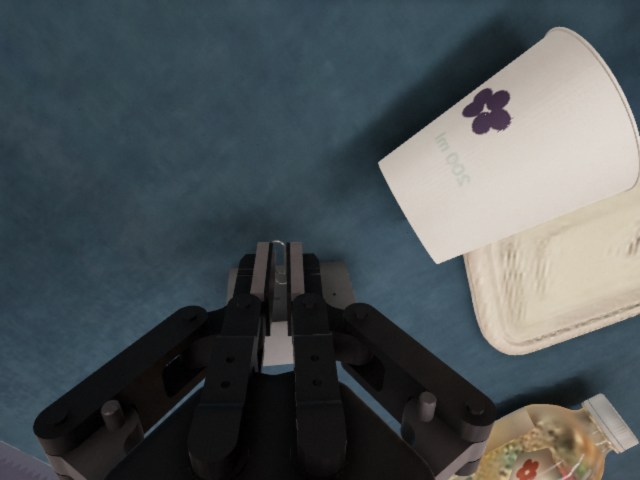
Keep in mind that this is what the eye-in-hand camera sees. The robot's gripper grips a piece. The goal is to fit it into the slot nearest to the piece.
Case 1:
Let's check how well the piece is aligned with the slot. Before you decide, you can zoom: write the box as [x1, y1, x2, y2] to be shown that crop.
[240, 230, 340, 330]
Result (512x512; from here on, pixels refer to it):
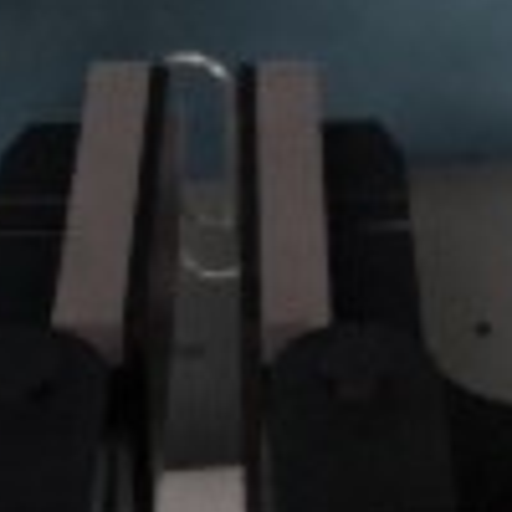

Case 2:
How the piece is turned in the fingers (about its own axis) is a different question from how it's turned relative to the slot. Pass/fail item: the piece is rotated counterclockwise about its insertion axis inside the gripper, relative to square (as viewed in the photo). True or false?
False

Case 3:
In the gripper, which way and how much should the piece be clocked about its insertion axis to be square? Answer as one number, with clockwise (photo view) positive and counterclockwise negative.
-15.7°

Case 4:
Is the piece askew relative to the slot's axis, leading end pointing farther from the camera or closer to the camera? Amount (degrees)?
10.9° farther

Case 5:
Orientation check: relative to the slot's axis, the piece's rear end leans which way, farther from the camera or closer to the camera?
closer

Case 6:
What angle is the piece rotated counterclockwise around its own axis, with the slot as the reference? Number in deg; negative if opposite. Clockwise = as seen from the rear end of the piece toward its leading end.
-20.2

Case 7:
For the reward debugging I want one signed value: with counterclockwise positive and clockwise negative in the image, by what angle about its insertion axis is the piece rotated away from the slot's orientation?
-20.2°
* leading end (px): (210, 274)
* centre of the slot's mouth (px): (161, 353)
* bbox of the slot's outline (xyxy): [113, 343, 208, 364]
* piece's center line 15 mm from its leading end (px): (205, 165)
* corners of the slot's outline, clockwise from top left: (113, 350), (207, 343), (208, 357), (114, 364)
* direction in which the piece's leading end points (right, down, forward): [-0.03, 0.71, 0.71]
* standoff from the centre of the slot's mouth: 9.7 mm
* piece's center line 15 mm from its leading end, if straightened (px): (204, 143)
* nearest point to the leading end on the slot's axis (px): (156, 274)
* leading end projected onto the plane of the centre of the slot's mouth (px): (214, 353)
